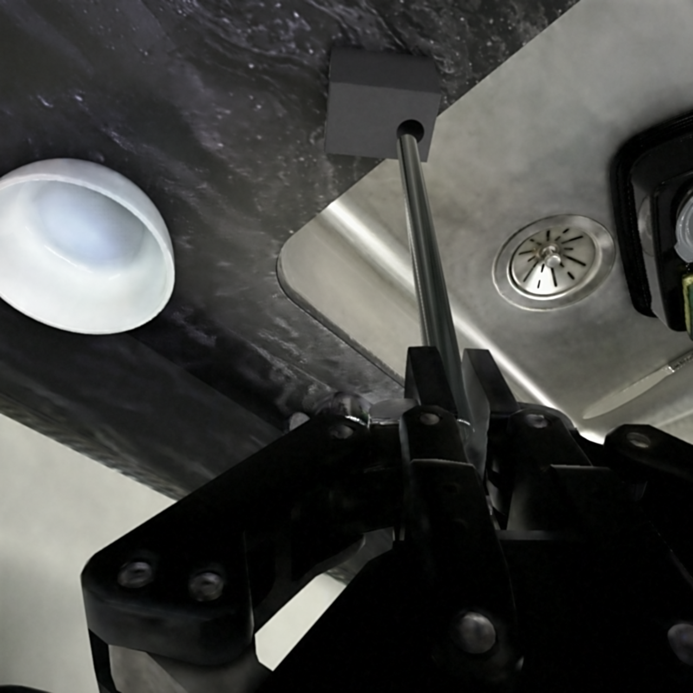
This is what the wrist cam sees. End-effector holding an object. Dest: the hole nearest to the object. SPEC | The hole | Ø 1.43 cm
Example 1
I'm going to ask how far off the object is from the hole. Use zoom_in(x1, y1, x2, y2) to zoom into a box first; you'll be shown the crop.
zoom_in(370, 90, 470, 190)
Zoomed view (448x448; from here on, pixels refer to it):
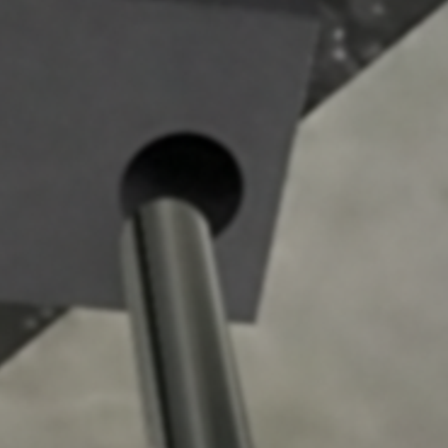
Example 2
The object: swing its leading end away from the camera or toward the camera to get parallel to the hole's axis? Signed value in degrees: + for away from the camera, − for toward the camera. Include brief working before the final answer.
If it were straight, the object would be seen about 27° from end-on
It's seen about 19° from end-on
Its rear end leans 27 - 19 = 8° toward the camera, so its leading end points away from the camera
Answer: -8
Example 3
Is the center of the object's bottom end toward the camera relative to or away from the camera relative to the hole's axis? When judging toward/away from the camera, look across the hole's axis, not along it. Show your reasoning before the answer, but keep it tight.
Leading end at (165, 244), hole at (181, 191)
Gap along the axis ≈ 6.4 mm
Pushed straight in, it lands at (161, 217)
Its miss has a component of 21.9 px away from the camera
Scale that way ≈ 8.14 px/mm
Offset = 21.9 / 8.14 = 2.7 mm
Answer: Away
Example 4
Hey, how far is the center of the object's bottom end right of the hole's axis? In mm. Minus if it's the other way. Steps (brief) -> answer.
Leading end at (165, 244), hole at (181, 191)
Gap along the axis ≈ 6.4 mm
Pushed straight in, it lands at (161, 217)
Its miss has a component of 23.0 px left
Scale that way ≈ 8.8 px/mm
Offset = 23.0 / 8.8 = 2.6 mm
Answer: -2.6
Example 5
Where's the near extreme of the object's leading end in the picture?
(158, 199)
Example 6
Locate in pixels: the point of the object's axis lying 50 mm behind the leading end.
(192, 412)
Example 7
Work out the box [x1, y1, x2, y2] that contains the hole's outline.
[118, 131, 243, 250]
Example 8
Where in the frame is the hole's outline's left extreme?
(119, 203)
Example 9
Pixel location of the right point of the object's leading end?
(209, 235)
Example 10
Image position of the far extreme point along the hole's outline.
(188, 249)
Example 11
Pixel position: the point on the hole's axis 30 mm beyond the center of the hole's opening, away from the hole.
(199, 321)
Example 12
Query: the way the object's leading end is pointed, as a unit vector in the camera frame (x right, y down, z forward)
[0.02, -0.59, 0.81]
